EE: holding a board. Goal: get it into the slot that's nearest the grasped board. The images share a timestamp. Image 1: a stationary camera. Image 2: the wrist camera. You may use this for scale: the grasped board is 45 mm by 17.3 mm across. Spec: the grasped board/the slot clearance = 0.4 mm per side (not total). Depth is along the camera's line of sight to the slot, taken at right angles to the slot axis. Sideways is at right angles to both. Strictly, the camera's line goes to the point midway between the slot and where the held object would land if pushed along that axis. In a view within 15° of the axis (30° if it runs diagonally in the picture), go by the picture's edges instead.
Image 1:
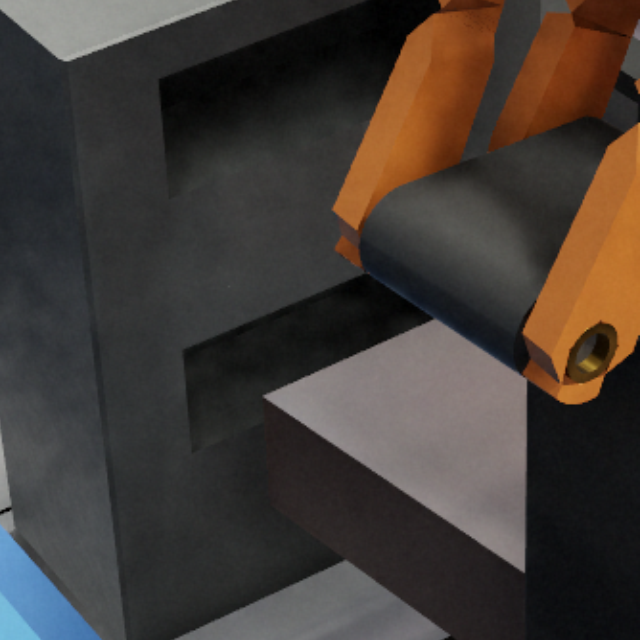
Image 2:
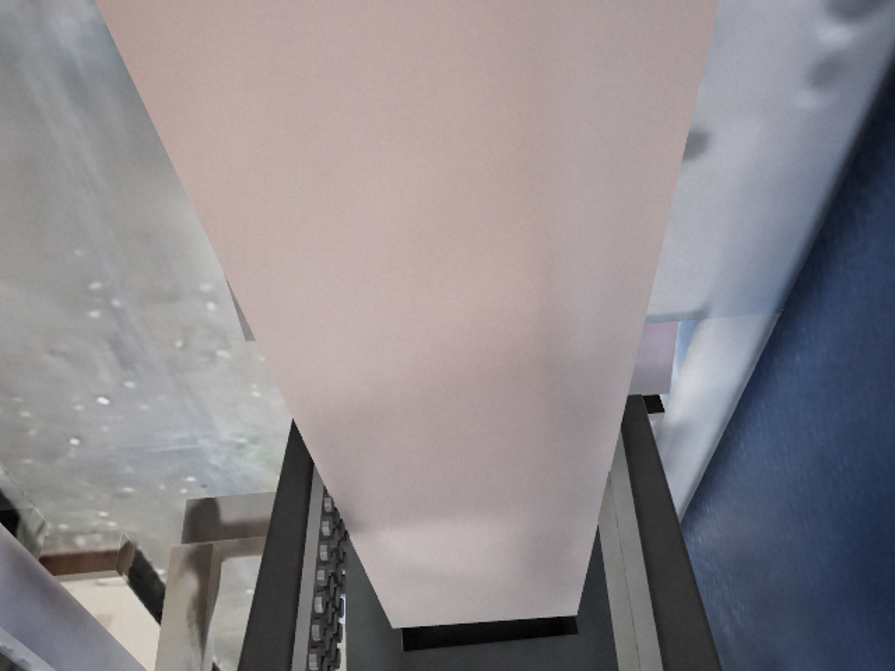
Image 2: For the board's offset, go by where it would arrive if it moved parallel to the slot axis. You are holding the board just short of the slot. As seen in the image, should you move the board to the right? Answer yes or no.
Yes
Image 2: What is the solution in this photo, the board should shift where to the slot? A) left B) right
B
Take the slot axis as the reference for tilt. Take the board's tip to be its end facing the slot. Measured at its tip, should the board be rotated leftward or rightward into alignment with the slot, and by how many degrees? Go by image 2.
Leftward, 4°
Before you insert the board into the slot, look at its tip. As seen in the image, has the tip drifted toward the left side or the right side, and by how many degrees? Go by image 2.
The right side, 4 degrees
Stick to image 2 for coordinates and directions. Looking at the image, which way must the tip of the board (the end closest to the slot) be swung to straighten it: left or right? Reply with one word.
left
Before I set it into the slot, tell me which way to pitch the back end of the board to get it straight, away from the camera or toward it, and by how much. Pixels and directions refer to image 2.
Away from the camera by 6°
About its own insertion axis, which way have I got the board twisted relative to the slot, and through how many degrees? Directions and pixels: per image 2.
Clockwise, through 3 degrees.
